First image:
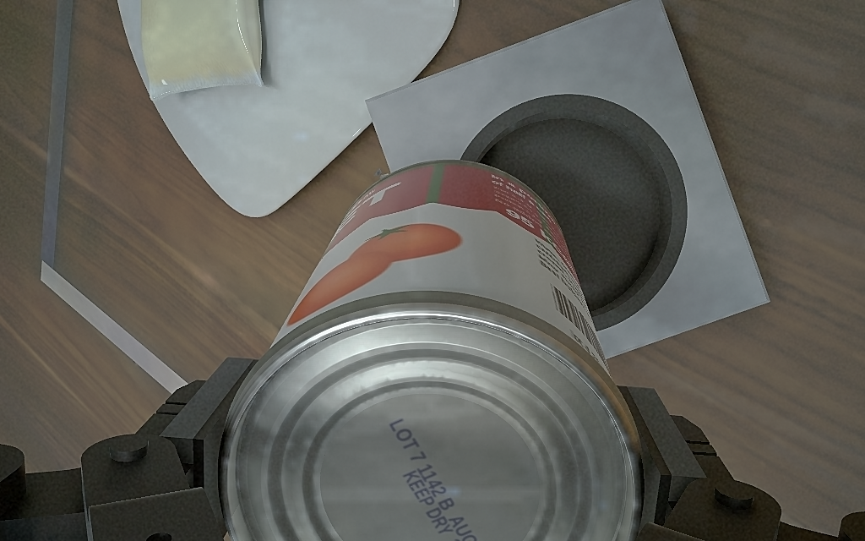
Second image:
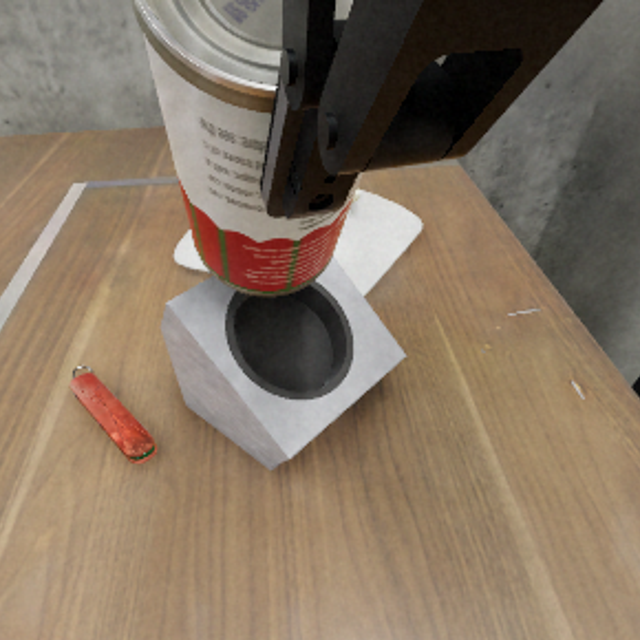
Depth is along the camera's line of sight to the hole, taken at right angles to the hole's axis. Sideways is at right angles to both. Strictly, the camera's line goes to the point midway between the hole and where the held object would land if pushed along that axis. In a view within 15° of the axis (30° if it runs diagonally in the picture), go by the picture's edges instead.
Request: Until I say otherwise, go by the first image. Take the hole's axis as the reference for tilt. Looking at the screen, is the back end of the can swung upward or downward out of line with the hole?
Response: downward
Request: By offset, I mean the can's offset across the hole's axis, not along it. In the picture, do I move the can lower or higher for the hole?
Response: Move it higher in the picture.
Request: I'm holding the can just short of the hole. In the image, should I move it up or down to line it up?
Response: up
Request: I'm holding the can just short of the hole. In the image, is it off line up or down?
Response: down
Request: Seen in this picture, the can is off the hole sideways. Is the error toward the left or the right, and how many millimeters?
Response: Toward the left, 37.0 mm
